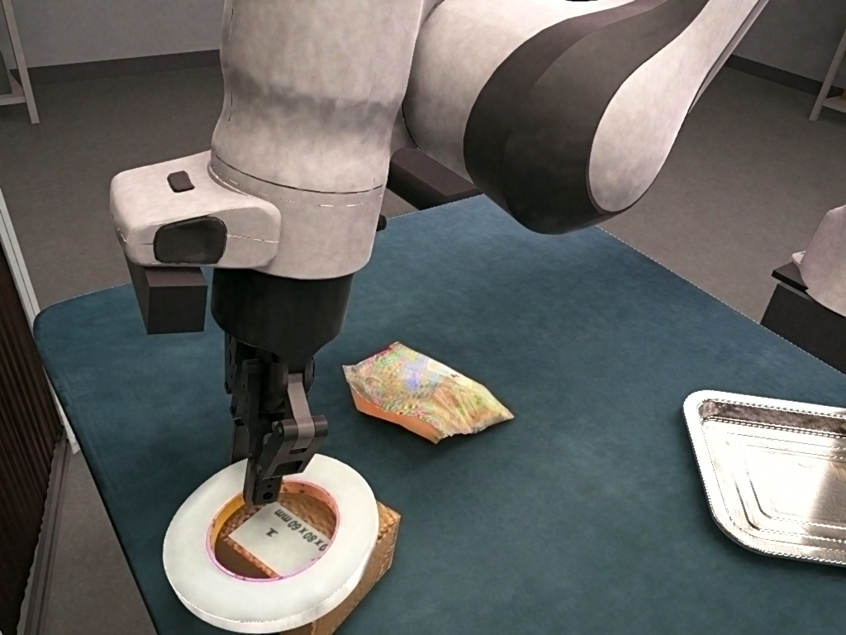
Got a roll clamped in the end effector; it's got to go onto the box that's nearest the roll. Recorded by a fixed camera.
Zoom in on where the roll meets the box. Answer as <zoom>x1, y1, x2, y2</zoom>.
<zoom>0, 125, 510, 635</zoom>
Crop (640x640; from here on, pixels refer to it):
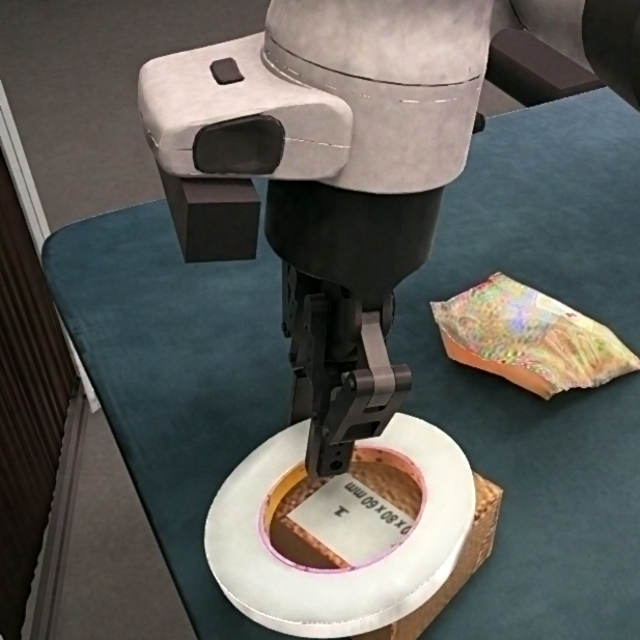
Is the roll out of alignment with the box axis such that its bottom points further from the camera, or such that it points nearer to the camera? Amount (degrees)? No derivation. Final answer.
1° nearer
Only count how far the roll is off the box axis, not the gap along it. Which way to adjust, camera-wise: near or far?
Far.
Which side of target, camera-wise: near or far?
Near.
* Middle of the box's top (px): [367, 487]
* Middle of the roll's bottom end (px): [348, 517]
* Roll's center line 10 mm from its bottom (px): [346, 503]
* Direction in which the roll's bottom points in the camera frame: [-0.01, 0.82, 0.57]
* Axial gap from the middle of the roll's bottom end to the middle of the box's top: 0.0118 m
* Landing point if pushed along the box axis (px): [349, 532]
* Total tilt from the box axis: 4°
